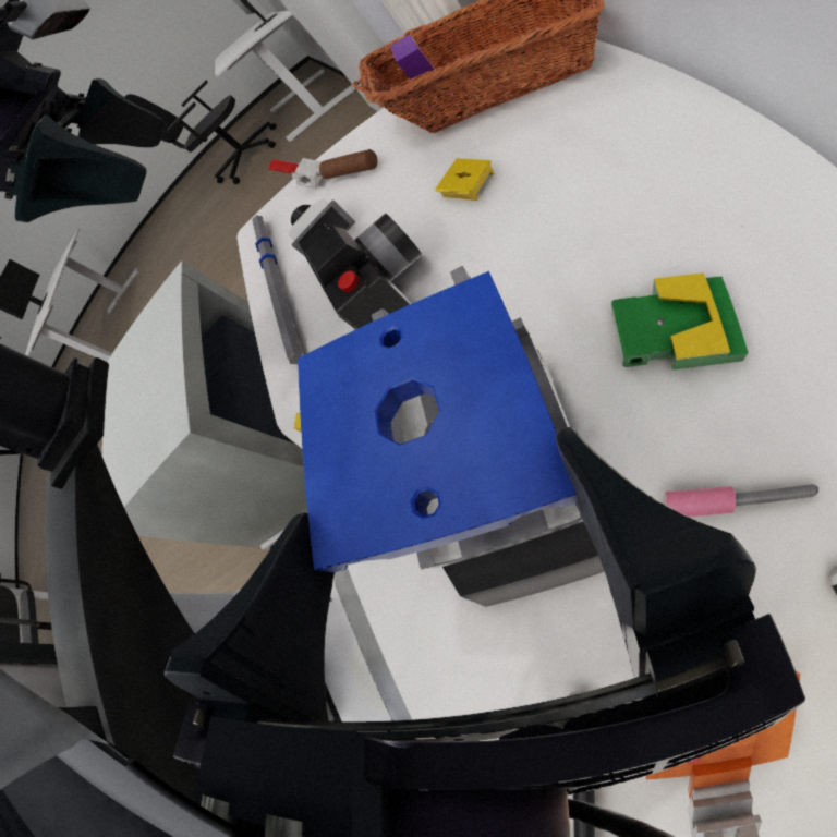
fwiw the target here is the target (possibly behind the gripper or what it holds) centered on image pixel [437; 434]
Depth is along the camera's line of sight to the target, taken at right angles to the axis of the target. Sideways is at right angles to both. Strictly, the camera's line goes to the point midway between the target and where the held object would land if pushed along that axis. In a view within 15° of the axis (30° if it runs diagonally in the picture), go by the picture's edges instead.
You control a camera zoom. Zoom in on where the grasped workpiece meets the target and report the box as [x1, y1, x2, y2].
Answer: [240, 160, 660, 580]
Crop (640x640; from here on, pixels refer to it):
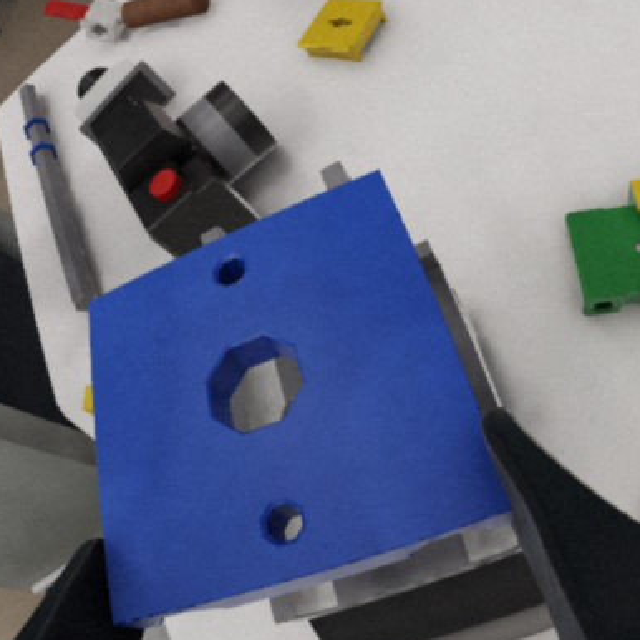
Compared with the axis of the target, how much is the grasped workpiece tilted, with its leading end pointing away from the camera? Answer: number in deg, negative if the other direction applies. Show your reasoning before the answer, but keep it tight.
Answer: Leading end at (274, 401)
10 mm back along its center line: (257, 385)
If it were straight, that would be at (253, 390)
The difference has a component of 0.5 px closer to the camera
At about 3.67 px/mm, that's 0.5 / 3.67 = 0.1 mm
Its back end leans asin(0.1 / 10) = 1° that way, so its leading end points farther from the camera
Final answer: 1
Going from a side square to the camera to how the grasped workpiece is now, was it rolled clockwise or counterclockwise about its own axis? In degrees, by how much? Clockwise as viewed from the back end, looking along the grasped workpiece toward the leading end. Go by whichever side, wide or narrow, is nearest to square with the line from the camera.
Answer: 30 deg clockwise
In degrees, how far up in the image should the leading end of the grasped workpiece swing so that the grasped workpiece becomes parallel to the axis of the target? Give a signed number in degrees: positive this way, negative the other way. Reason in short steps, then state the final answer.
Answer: Leading end at (274, 401)
10 mm back along its center line: (257, 385)
If it were straight, that would be at (253, 390)
The difference has a component of 5.7 px up in the image
At about 4.44 px/mm, that's 5.7 / 4.44 = 1.3 mm
Its back end leans asin(1.3 / 10) = 7° that way, so its leading end points down in the image
Final answer: 7
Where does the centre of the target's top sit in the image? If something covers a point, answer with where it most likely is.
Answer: (300, 417)
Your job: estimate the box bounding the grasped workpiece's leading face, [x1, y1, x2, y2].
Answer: [112, 198, 516, 629]
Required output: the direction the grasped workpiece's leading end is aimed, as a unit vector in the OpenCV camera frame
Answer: [0.39, 0.38, 0.84]
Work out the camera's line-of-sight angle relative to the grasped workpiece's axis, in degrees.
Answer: 32
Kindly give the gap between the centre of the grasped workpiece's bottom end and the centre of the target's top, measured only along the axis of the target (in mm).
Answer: 14.4
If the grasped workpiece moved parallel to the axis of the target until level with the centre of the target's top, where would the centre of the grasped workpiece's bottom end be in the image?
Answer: (300, 416)
